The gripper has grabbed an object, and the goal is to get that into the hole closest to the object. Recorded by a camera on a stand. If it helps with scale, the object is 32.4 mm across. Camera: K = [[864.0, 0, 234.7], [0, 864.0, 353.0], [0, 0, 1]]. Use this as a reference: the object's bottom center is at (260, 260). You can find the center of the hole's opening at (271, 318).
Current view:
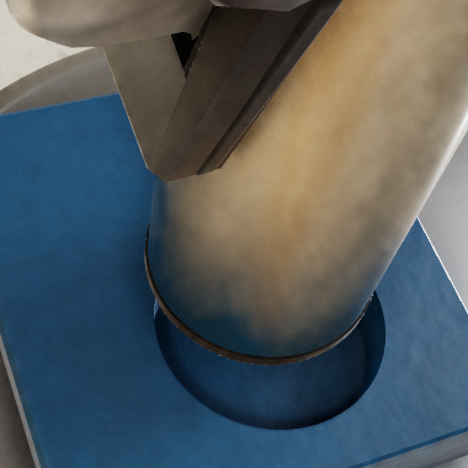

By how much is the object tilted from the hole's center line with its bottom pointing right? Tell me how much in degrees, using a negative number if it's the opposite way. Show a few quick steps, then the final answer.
Bottom at (260, 260)
30 mm back along its center line: (306, 117)
If it were straight, that would be at (308, 118)
The difference has a component of 2.6 px left
At about 9.14 px/mm, that's 2.6 / 9.14 = 0.3 mm
Its top leans asin(0.3 / 30) = 1° that way, so its bottom points right
=> 1
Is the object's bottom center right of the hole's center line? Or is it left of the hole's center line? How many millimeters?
Left, 4.5 mm
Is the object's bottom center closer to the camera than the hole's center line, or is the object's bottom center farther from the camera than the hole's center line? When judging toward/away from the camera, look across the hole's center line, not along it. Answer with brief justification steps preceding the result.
Bottom at (260, 260), hole at (271, 318)
Gap along the axis ≈ 8.5 mm
Pushed straight in, it lands at (250, 290)
Its miss has a component of 19.3 px farther from the camera
Scale that way ≈ 5.84 px/mm
Offset = 19.3 / 5.84 = 3.3 mm
=> Farther
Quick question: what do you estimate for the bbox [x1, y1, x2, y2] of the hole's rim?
[154, 219, 385, 429]
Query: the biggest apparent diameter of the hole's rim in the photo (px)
235 px
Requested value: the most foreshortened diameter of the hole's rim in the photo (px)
204 px
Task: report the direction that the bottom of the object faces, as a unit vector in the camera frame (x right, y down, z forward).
[-0.14, 0.42, 0.89]
